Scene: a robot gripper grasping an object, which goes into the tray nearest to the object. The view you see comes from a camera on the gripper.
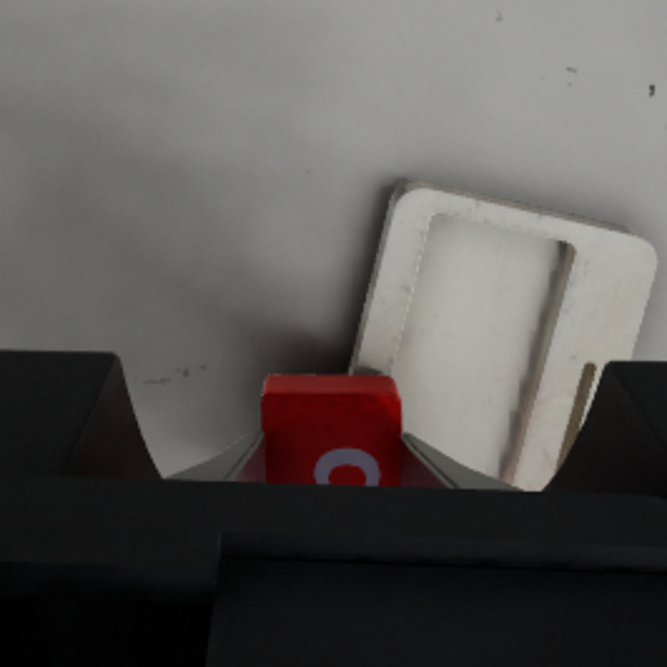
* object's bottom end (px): [331, 442]
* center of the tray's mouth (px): [451, 432]
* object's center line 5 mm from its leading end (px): [331, 454]
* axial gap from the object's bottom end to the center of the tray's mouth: 3.4 mm
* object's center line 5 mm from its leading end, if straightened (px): [331, 457]
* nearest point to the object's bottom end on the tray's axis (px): [454, 442]
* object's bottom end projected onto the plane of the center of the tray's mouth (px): [331, 433]

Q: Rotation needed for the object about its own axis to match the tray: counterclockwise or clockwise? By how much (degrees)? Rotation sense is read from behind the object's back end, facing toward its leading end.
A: clockwise, 14 deg

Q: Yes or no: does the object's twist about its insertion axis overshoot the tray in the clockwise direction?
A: No

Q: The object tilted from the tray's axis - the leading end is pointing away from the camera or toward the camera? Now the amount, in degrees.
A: away, 7 deg

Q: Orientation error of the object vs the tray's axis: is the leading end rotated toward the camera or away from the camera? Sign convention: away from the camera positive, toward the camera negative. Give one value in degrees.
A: 7
